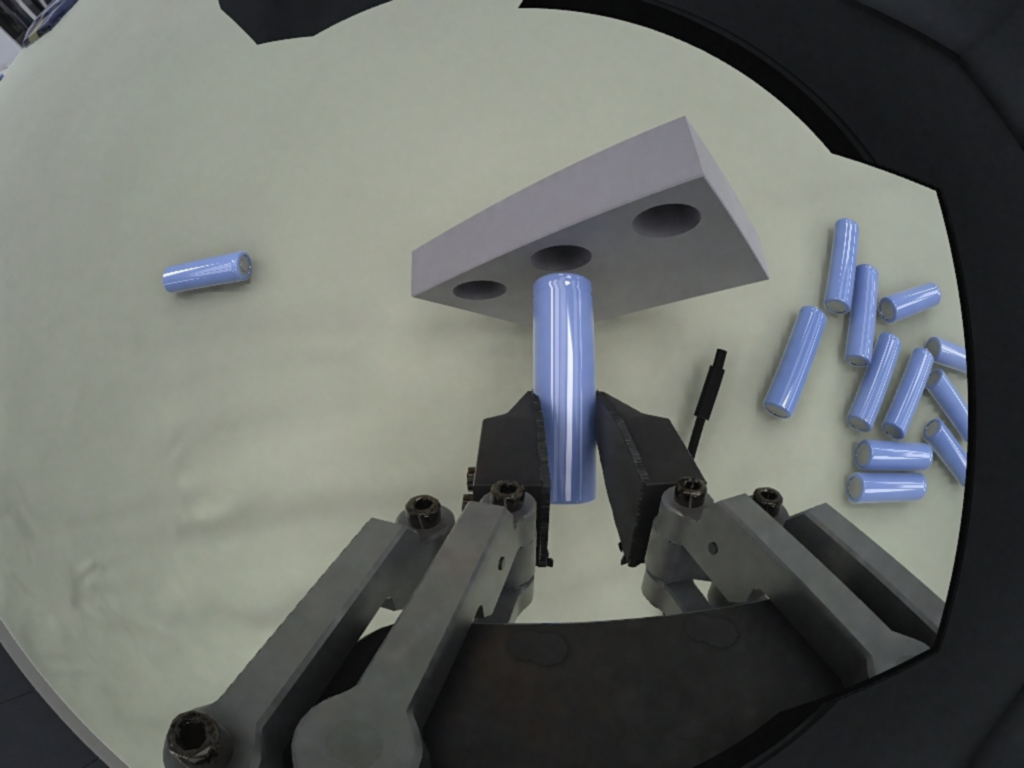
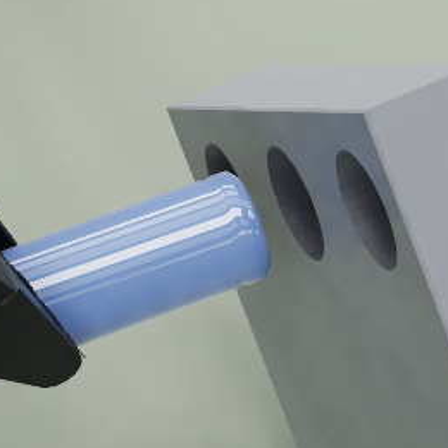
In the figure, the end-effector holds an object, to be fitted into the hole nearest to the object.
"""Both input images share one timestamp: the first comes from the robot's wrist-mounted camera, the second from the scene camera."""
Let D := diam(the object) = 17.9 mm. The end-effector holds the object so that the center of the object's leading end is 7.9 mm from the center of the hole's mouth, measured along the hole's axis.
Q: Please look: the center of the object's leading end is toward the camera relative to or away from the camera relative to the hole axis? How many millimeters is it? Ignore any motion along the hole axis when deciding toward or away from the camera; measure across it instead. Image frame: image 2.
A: away, 0.4 mm
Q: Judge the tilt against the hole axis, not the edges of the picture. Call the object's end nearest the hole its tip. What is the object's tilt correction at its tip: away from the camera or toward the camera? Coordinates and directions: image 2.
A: The tip needs 2° away from the camera.
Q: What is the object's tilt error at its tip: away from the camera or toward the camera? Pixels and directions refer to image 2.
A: The tip is off by 2° toward the camera.
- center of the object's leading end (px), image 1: [562, 282]
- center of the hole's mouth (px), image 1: [560, 259]
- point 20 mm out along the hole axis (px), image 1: [566, 320]
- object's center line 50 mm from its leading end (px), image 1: [565, 449]
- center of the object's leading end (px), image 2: [249, 223]
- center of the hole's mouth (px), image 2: [295, 203]
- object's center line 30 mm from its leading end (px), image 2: [70, 288]
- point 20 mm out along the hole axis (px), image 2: [180, 252]
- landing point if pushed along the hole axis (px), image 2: [294, 204]
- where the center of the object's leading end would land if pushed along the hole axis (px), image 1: [559, 259]
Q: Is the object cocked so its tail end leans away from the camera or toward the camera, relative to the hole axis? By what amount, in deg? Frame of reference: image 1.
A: toward, 1°
